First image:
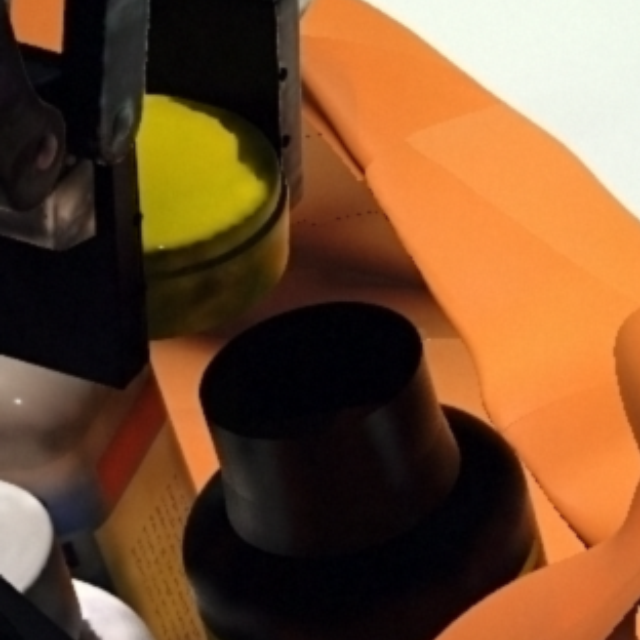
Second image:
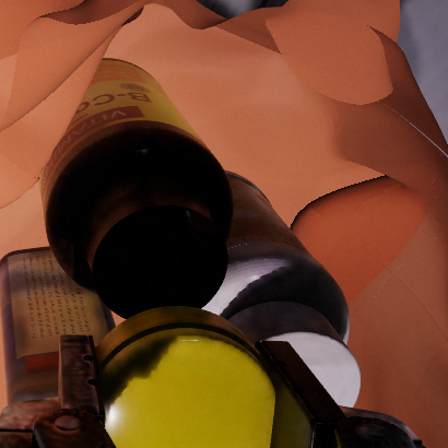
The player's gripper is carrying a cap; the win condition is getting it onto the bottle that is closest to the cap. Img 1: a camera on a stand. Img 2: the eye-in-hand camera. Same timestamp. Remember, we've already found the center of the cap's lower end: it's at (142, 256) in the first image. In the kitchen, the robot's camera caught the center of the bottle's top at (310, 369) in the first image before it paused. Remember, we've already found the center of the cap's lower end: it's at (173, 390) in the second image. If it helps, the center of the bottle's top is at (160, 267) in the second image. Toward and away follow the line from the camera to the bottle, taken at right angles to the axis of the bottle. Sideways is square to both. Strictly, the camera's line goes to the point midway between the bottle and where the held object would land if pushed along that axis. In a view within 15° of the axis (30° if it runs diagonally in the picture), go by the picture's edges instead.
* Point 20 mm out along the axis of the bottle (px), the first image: (275, 251)
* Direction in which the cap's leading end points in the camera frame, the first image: [0.00, 0.81, 0.58]
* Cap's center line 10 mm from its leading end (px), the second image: (181, 413)
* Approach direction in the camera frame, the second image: [-0.05, -0.42, 0.91]
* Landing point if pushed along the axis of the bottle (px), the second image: (157, 344)
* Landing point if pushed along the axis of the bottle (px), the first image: (174, 358)
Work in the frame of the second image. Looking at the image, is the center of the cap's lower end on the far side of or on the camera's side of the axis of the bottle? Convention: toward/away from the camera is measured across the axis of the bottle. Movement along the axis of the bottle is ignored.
Far side
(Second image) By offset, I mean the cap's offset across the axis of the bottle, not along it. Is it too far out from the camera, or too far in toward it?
Too far out from the camera, 20 mm.
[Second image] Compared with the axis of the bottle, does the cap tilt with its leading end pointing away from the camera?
Yes
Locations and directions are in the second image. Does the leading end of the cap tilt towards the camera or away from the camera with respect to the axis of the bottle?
Away
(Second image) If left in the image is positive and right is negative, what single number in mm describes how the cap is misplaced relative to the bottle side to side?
+7 mm
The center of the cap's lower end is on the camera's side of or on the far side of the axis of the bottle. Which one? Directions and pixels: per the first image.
Far side
